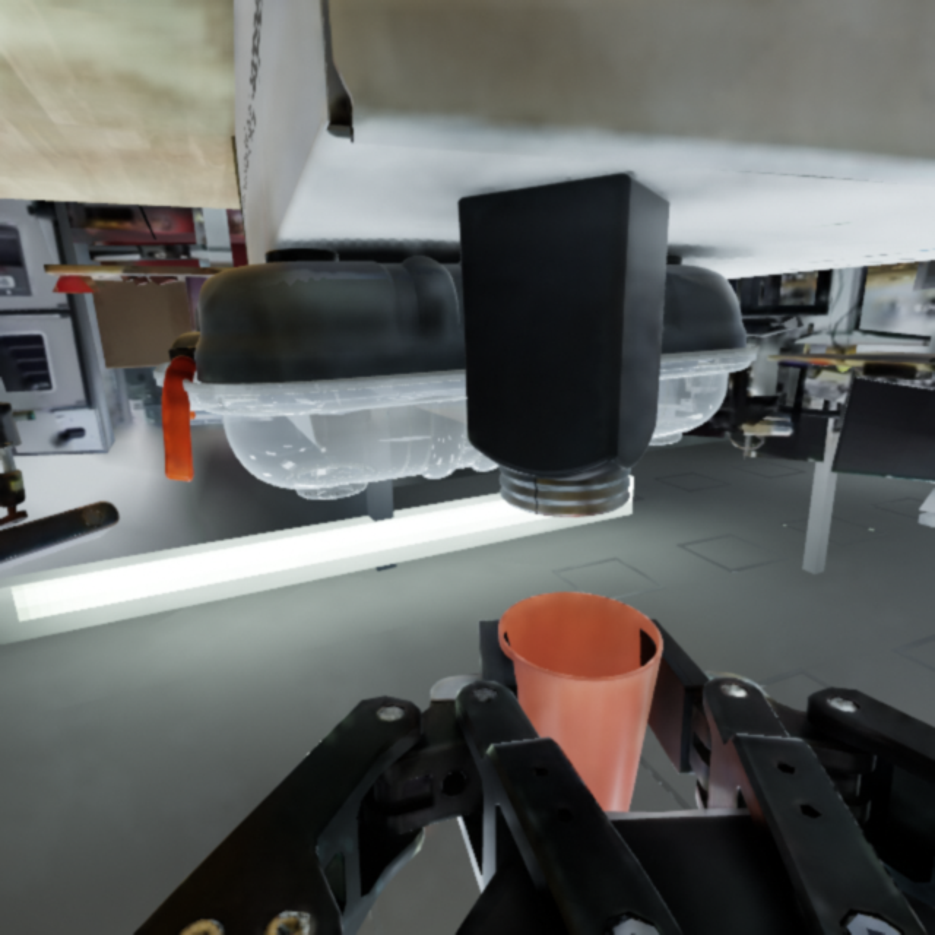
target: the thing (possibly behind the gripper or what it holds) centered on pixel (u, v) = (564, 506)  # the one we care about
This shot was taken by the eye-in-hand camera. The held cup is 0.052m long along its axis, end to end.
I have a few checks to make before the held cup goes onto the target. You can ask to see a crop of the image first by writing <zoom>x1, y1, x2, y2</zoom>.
<zoom>440, 450, 850, 860</zoom>
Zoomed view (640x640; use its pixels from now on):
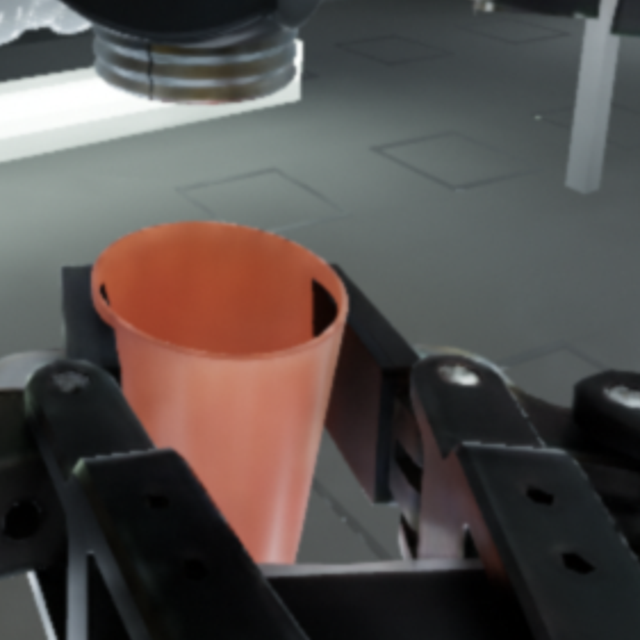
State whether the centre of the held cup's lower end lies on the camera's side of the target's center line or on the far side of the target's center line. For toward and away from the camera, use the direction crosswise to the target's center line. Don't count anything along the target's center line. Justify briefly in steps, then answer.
Leading end at (216, 277), target at (195, 88)
Gap along the axis ≈ 31.2 mm
Pushed straight on, it lands at (221, 93)
Its miss has a component of 4.2 px towards the camera
Scale that way ≈ 2.05 px/mm
Offset = 4.2 / 2.05 = 2.0 mm
Answer: Camera's side
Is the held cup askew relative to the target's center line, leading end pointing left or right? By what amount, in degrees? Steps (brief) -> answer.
Leading end at (216, 277)
30 mm back along its center line: (210, 436)
If it were straight, that would be at (213, 437)
The difference has a component of 2.9 px left
At about 6.04 px/mm, that's 2.9 / 6.04 = 0.5 mm
Its rear end leans asin(0.5 / 30) = 1° that way, so its leading end points right
Answer: 1° right
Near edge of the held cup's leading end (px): (217, 354)
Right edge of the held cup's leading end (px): (349, 288)
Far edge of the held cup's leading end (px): (216, 219)
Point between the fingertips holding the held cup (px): (195, 312)
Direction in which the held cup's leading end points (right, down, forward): [-0.01, -0.97, -0.25]
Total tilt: 1°
